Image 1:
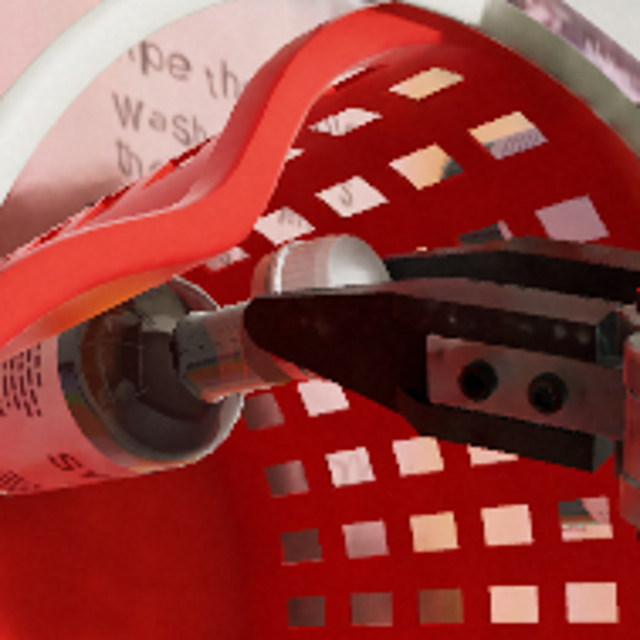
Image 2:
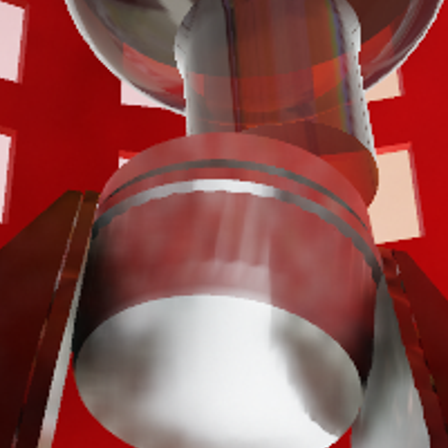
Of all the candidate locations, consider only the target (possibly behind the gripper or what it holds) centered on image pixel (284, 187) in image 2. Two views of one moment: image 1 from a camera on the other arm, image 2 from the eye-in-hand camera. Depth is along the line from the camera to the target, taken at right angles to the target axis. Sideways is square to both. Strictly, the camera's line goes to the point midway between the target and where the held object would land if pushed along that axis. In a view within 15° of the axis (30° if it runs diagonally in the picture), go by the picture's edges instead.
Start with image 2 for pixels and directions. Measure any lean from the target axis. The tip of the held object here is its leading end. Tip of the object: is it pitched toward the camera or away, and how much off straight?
Away, 2°

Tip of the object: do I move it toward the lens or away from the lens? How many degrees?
Toward the lens, 2°

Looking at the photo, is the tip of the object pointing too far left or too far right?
It's pointing too far right.

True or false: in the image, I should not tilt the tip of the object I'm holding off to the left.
False

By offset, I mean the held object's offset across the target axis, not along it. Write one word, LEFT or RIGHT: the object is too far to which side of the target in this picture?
LEFT

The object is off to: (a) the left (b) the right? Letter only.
a

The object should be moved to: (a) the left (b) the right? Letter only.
b

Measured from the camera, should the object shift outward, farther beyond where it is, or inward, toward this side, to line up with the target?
Inward

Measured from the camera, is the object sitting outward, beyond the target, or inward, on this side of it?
Outward
